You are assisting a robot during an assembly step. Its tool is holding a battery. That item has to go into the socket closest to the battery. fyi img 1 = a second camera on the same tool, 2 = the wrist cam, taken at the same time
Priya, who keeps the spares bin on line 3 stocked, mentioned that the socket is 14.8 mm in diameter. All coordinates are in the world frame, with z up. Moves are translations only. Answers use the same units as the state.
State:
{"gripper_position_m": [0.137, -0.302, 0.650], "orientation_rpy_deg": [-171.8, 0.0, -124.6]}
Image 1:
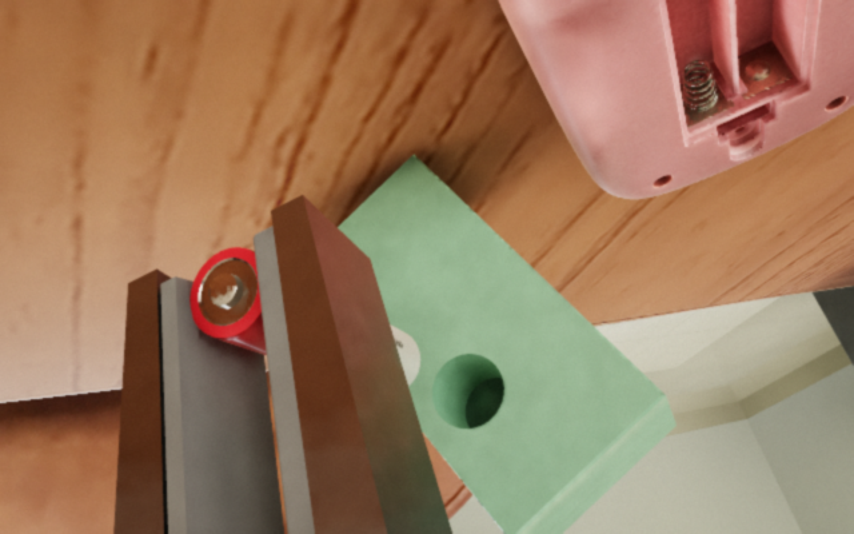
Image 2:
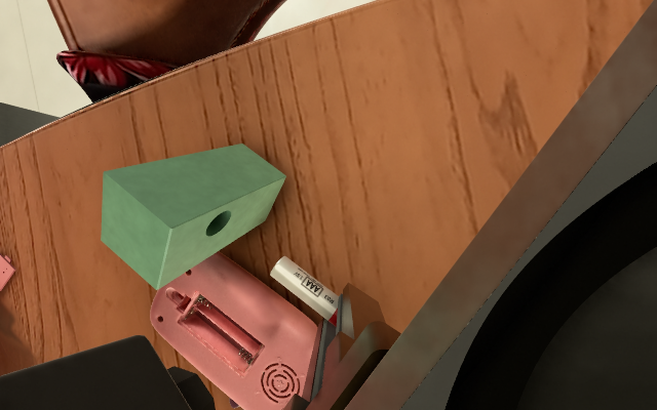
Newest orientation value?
[-171.8, 0.0, -124.6]

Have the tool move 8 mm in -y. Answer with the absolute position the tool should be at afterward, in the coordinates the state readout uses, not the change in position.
[0.137, -0.310, 0.650]
